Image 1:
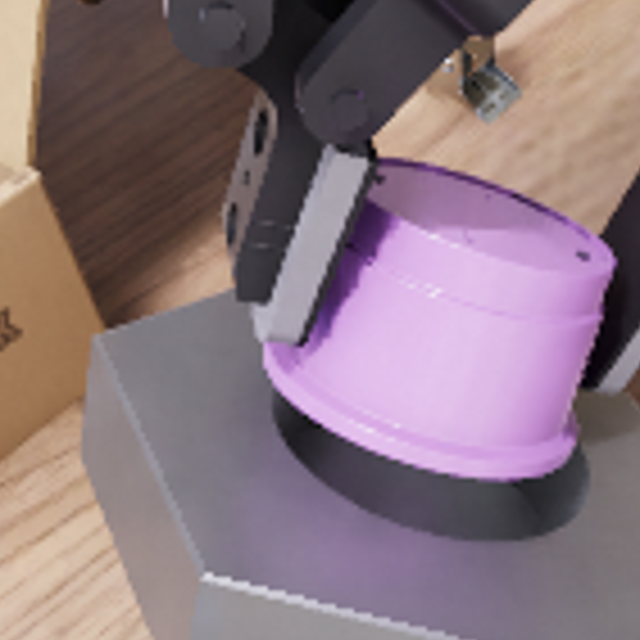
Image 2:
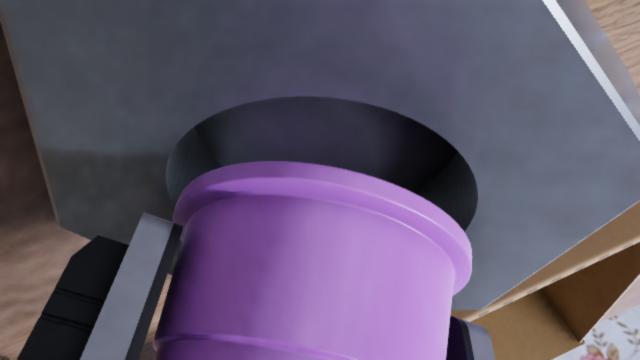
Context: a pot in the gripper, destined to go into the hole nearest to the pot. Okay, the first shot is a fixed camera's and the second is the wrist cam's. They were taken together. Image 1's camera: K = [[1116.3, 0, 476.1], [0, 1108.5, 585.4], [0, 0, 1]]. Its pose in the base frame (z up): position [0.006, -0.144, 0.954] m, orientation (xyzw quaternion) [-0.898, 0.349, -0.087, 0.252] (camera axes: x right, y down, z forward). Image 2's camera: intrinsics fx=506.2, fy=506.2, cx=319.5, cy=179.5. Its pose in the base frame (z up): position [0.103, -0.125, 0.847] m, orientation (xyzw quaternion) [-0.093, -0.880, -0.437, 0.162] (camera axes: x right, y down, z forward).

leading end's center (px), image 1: (421, 393)
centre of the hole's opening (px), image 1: (436, 432)
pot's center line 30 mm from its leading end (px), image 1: (474, 235)
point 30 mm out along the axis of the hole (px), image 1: (487, 287)
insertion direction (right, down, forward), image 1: [-0.31, 0.72, 0.62]
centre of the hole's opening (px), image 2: (319, 207)
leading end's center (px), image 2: (321, 243)
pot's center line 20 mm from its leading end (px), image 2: (301, 344)
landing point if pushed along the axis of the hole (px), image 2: (322, 222)
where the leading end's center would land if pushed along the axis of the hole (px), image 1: (414, 416)
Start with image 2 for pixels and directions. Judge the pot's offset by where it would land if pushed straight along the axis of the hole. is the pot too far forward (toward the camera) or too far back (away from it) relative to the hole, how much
too far back, 5 mm
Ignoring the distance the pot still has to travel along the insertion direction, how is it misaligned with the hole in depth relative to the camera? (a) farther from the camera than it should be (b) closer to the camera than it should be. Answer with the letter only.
a
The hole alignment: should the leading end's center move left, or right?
left
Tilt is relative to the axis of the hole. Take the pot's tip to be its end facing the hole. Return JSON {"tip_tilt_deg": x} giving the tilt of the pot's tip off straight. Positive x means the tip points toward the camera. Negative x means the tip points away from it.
{"tip_tilt_deg": 5}
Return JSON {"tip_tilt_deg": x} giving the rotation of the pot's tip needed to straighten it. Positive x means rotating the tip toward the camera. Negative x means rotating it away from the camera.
{"tip_tilt_deg": -5}
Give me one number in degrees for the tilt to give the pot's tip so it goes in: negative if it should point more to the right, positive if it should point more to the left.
+6°
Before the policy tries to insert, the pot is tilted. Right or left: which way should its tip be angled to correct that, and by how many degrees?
Left, 6 degrees
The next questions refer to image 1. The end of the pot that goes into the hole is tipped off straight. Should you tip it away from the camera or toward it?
away
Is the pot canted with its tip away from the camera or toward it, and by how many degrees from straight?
Tip toward the camera, 7°
